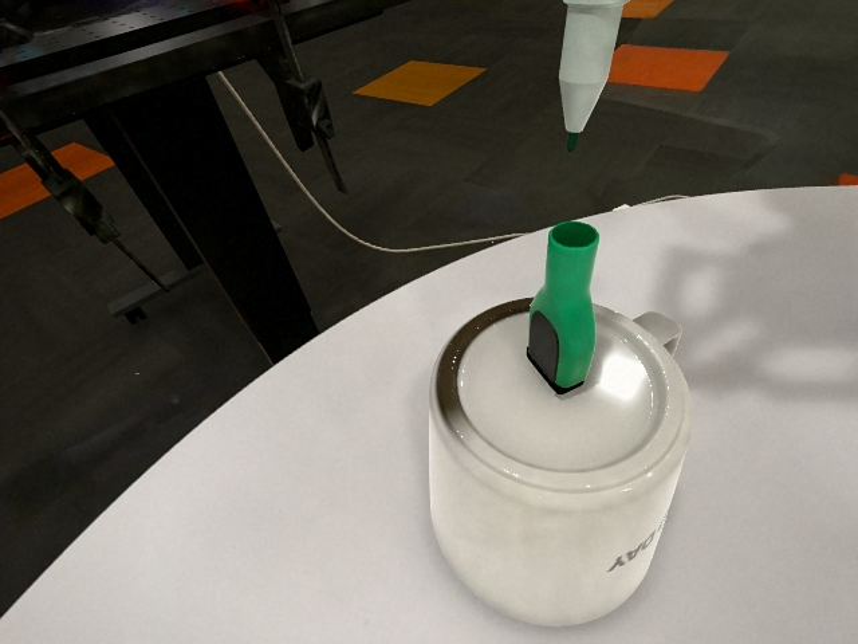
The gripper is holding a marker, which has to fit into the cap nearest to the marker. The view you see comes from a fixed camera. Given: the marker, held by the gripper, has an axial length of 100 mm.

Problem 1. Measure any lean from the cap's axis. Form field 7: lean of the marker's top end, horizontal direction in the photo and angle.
Right, 3°

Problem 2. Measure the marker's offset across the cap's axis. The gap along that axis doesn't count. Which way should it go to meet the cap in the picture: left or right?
Right

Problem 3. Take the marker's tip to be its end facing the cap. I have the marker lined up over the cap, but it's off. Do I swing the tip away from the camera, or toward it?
Away from the camera.

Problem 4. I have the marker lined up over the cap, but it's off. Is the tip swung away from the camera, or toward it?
Toward the camera.

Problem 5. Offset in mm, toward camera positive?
-2.2 mm
